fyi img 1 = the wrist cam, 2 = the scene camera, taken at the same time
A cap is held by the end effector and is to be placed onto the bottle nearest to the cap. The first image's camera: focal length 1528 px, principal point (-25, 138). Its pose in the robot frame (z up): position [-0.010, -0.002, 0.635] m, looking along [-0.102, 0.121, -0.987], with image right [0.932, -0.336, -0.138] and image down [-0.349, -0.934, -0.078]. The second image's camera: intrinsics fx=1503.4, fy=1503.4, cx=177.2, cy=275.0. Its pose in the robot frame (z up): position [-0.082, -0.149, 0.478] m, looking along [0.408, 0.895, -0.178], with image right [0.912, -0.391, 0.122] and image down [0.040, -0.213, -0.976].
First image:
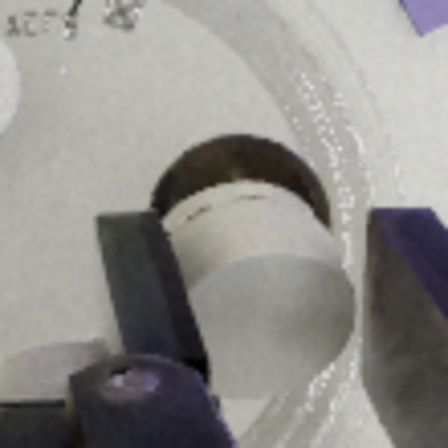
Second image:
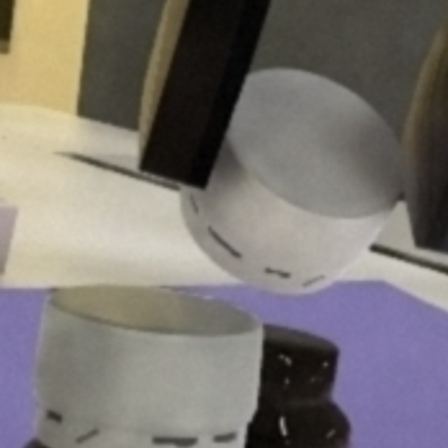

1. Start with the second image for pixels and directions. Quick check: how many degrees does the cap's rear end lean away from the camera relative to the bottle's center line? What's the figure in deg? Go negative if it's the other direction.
-38

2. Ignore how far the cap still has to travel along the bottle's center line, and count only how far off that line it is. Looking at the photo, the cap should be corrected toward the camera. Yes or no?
No

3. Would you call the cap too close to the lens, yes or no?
Yes
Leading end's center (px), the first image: (231, 253)
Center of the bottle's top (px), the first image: (242, 223)
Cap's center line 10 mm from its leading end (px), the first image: (254, 309)
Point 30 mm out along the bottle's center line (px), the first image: (251, 216)
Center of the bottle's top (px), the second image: (260, 339)
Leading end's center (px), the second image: (266, 220)
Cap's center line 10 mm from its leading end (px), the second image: (302, 161)
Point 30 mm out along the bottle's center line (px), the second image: (296, 79)
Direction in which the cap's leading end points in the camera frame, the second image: [-0.34, 0.60, 0.73]
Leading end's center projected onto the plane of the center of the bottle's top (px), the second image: (249, 345)
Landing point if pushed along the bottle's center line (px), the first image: (228, 253)
